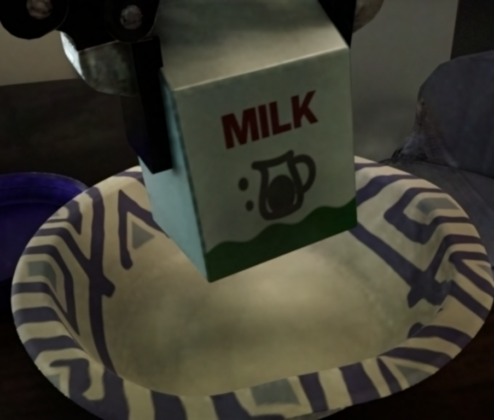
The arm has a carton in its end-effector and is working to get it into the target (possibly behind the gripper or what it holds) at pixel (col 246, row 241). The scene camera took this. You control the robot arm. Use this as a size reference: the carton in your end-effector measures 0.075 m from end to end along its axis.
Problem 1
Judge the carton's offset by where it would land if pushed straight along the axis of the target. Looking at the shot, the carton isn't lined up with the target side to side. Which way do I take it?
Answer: Left

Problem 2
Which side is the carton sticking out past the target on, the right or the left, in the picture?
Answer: right

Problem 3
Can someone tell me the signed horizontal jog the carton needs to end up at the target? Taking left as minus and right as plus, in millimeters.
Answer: -1.4 mm

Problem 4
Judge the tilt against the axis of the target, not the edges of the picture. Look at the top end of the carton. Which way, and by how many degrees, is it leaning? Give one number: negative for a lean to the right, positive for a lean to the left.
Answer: +4.5°

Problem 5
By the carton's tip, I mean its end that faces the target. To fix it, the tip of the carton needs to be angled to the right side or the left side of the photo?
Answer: It needs to be angled to the left side.

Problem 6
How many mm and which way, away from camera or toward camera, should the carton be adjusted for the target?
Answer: 2.1 mm toward the camera.

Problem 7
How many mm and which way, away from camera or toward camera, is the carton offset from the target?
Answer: 2.1 mm away from the camera.

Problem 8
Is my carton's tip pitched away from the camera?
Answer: No.
